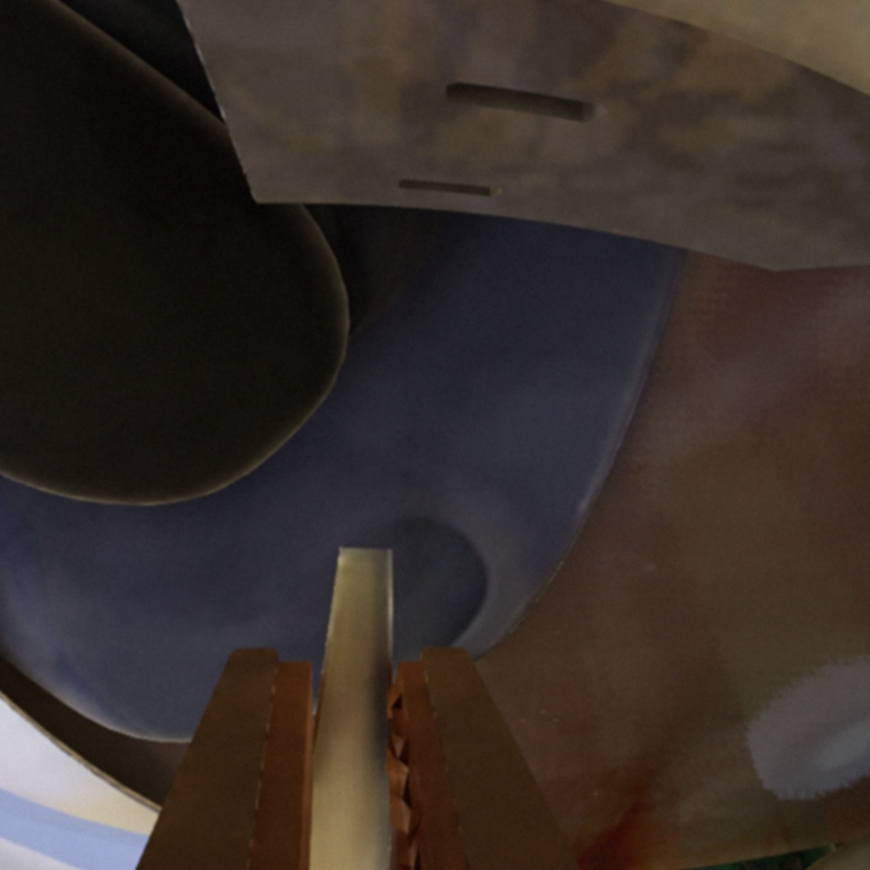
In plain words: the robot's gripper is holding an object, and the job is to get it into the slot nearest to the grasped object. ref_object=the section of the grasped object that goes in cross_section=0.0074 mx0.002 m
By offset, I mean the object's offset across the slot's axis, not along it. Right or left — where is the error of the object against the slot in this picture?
Left
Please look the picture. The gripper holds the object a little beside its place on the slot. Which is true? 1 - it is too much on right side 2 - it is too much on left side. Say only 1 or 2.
2
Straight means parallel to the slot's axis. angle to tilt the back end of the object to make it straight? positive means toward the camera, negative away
-9°
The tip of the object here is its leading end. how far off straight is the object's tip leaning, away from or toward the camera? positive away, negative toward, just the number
+9°
